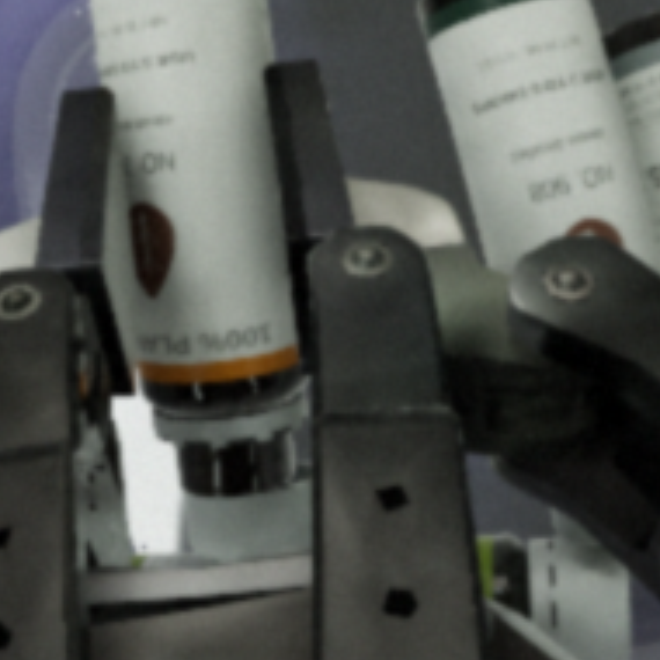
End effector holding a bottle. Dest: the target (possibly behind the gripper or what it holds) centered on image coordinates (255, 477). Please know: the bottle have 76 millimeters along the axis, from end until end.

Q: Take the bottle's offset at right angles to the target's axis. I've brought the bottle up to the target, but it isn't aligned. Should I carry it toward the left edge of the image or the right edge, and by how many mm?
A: The right edge, 2.6 mm
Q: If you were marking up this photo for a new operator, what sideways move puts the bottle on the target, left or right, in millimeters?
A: Right, 2.6 mm
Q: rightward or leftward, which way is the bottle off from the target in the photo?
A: leftward
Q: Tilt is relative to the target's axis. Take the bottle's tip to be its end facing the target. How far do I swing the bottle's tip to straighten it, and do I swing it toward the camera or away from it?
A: 6°, toward the camera
